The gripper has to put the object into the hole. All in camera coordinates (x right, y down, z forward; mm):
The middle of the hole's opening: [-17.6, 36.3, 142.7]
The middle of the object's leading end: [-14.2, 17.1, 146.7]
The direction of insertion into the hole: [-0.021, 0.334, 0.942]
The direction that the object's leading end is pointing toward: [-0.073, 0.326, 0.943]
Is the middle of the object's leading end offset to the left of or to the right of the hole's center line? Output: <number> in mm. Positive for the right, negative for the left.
+3
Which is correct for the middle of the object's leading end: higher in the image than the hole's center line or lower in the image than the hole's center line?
Higher
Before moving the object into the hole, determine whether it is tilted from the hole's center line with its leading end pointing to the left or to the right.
Left
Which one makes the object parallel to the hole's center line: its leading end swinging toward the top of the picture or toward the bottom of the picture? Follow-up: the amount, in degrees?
0 deg
